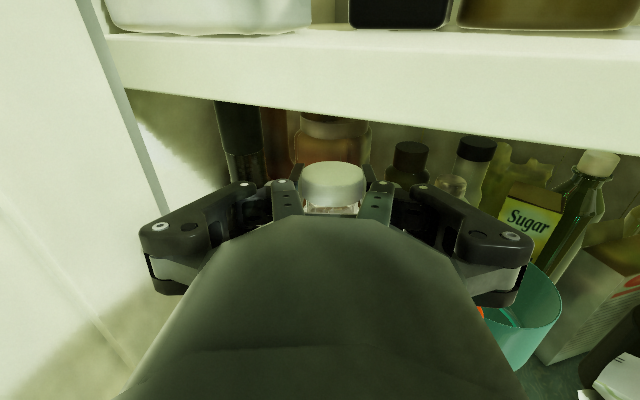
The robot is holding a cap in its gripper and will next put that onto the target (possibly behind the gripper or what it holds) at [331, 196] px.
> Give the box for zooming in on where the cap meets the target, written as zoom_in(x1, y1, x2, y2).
zoom_in(280, 140, 380, 240)
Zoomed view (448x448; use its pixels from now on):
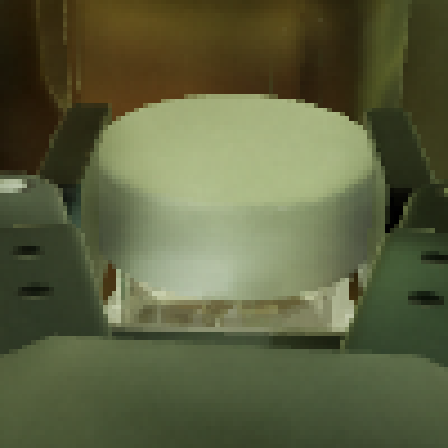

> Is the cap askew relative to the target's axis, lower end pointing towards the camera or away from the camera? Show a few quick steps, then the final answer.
If it were straight, the cap would be seen about 58° from end-on
It's seen about 63° from end-on
Its tail end leans 63 - 58 = 5° away from the camera, so its lower end points towards the camera
Final answer: towards

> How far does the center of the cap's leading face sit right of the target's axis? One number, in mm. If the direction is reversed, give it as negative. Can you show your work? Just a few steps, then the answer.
Lower end at (234,231), target at (232,254)
Gap along the axis ≈ 4.0 mm
Pushed straight on, it lands at (233,255)
Its miss has a component of 1.5 px right
Scale that way ≈ 6.83 px/mm
Offset = 1.5 / 6.83 = 0.2 mm
Final answer: 0.2
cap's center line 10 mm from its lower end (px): (236,168)
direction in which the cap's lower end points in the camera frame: [0.00, 0.88, 0.48]
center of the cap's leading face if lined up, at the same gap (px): (232,230)
